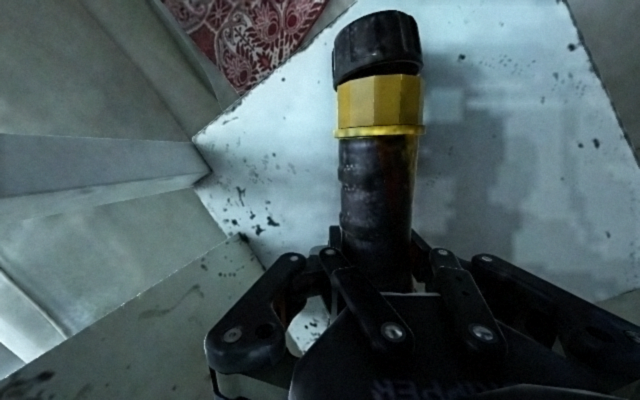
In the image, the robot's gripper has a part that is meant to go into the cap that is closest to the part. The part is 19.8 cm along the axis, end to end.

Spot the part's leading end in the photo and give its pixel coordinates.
(378, 86)
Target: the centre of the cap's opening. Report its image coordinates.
(376, 80)
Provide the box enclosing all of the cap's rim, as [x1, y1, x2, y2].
[337, 61, 419, 94]
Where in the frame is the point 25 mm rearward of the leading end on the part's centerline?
(377, 134)
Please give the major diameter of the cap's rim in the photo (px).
84 px
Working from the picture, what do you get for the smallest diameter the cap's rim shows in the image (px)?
26 px
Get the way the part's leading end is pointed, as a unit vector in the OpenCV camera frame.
[-0.04, -0.97, -0.25]
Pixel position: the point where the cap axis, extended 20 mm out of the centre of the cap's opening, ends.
(380, 115)
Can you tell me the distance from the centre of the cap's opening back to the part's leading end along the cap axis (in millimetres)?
8 mm
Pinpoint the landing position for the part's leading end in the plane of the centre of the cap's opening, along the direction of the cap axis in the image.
(377, 71)
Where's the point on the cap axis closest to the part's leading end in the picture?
(377, 94)
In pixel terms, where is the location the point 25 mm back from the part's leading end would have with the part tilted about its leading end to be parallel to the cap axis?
(383, 133)
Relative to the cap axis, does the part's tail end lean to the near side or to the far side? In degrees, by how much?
Far side, 5°
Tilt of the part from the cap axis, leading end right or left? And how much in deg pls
Right, 8°
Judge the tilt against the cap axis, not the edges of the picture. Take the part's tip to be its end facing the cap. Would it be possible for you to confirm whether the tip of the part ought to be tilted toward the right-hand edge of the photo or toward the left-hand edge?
It ought to be tilted toward the left-hand edge.
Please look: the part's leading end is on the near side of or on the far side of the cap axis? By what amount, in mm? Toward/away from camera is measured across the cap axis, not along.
Near side, 15 mm
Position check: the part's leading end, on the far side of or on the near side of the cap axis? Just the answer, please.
Near side
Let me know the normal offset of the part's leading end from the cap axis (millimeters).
15 mm
